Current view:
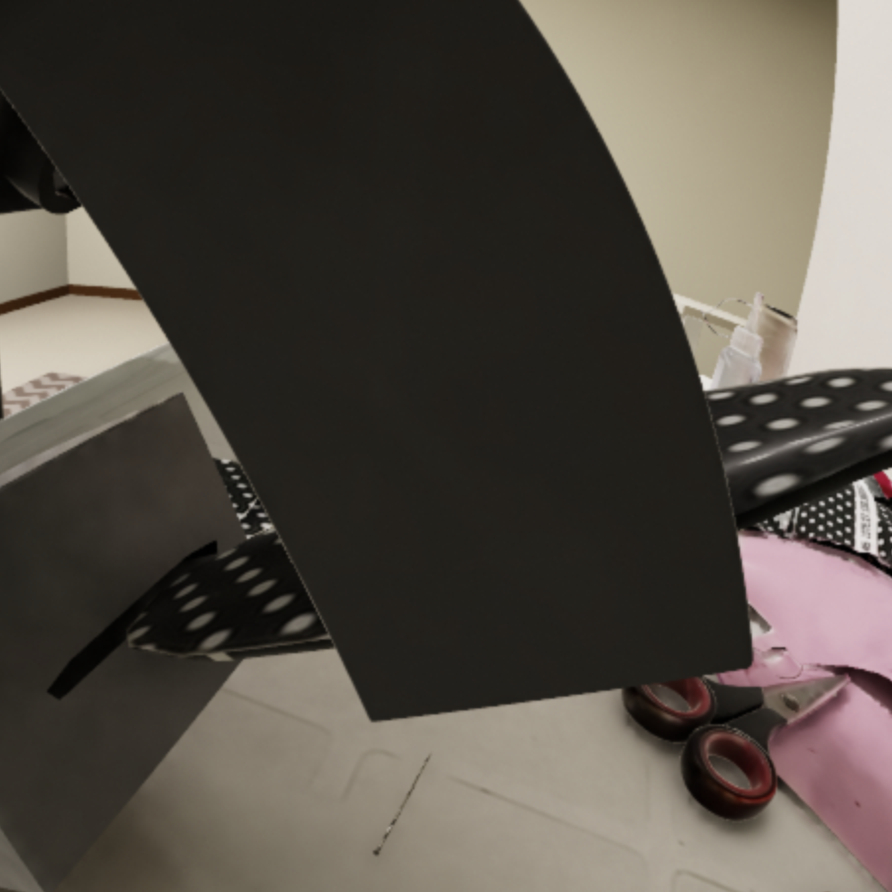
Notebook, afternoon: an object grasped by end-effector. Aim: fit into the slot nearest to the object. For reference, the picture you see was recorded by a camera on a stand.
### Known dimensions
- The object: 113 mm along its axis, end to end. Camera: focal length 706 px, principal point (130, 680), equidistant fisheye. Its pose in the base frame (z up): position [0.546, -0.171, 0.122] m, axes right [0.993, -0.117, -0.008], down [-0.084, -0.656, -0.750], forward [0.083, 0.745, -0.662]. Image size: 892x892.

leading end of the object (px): (152, 605)
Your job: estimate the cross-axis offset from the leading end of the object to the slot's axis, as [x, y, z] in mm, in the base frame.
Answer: [0.1, 0.1, 0.0]
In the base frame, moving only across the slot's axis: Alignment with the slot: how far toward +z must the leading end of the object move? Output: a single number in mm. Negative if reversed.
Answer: 0.0
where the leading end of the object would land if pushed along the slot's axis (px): (145, 606)
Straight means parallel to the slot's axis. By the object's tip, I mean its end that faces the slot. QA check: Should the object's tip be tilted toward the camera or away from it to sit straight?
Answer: The tip should be tilted 2.2° toward the camera.
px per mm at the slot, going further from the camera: 4.4
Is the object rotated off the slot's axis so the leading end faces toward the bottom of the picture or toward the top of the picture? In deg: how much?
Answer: down, 4.8°
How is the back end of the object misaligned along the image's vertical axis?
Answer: Tilted up
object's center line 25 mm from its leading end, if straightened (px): (302, 576)
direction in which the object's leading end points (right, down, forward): [-0.69, 0.15, 0.71]
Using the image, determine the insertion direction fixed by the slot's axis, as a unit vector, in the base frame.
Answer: [-0.68, 0.54, -0.50]
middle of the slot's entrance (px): (146, 606)
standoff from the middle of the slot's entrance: 1.3 mm
